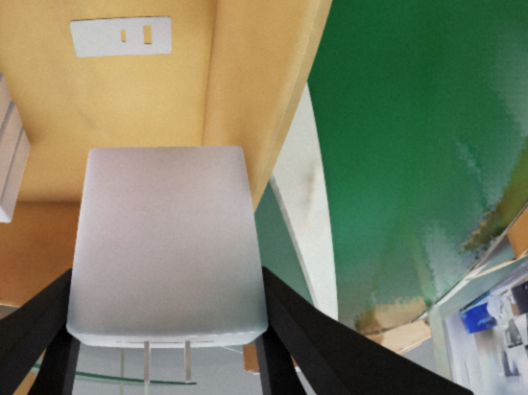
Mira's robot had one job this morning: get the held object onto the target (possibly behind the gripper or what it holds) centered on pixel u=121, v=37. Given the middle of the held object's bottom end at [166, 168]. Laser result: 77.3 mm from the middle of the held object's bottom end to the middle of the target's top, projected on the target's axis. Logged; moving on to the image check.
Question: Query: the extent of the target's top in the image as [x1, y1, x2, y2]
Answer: [68, 16, 171, 57]
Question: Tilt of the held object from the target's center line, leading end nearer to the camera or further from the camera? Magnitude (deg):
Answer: 0°
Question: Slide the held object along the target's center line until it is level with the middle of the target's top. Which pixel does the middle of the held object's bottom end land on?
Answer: [163, 45]
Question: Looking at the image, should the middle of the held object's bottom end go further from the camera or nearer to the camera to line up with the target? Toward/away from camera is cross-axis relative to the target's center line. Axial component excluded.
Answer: Nearer
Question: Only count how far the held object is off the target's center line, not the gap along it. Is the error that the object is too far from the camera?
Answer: Yes
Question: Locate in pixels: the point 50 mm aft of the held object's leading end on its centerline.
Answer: [167, 303]
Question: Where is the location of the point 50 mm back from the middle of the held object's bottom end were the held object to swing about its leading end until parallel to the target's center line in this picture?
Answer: [167, 304]
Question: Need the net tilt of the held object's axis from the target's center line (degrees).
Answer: 0°
